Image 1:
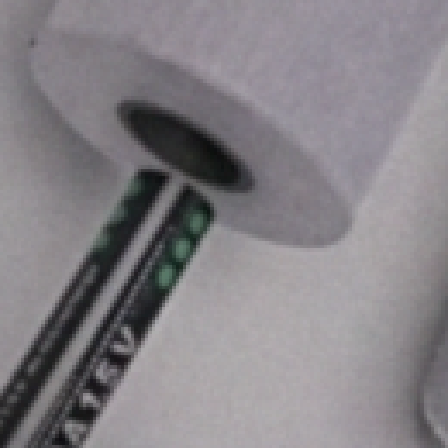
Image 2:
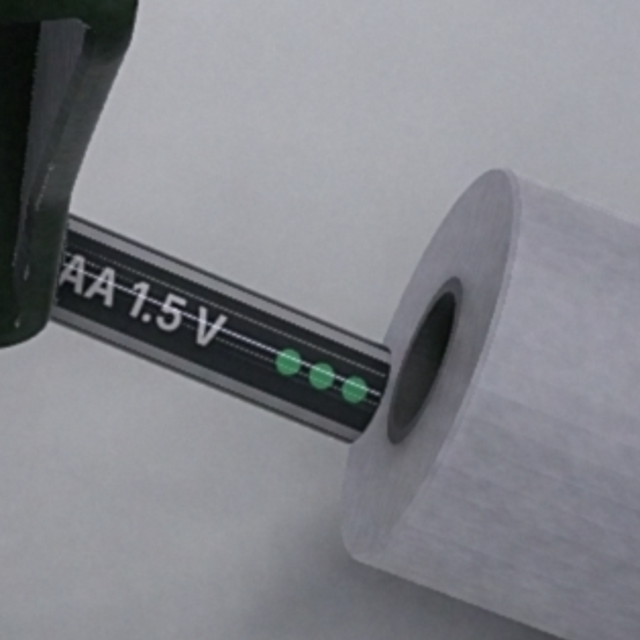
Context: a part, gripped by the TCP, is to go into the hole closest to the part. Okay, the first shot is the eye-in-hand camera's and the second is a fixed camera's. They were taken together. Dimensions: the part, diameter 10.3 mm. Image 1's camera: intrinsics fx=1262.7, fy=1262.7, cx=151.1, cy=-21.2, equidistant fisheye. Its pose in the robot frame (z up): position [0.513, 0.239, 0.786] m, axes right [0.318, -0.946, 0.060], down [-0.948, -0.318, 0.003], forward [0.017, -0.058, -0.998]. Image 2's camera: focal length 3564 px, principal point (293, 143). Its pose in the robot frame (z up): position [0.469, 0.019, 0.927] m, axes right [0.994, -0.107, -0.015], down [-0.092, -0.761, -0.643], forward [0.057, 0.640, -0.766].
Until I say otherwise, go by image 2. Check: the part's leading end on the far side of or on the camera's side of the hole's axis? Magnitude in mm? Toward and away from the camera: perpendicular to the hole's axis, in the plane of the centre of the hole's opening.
2 mm to the far side

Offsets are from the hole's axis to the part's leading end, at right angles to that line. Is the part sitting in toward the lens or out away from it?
out

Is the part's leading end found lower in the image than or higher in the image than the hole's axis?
lower

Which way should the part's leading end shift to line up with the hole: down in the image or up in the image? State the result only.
up

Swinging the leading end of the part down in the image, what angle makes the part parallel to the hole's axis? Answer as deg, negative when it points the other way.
-1.5

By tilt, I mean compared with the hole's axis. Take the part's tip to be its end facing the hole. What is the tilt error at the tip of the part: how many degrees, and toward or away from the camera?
2.6° away from the camera

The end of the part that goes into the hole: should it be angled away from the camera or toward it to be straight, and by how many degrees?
Toward the camera, 2.6°
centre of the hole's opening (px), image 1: (184, 147)
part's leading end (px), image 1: (177, 191)
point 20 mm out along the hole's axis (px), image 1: (88, 302)
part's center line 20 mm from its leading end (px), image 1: (87, 342)
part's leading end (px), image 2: (371, 397)
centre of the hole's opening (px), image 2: (424, 360)
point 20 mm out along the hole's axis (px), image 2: (233, 286)
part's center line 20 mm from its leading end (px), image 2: (185, 319)
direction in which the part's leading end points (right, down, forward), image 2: [0.90, 0.39, 0.22]
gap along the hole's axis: 3 mm
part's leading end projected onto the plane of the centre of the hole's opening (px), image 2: (399, 408)
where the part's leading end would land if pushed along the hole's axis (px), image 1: (190, 169)
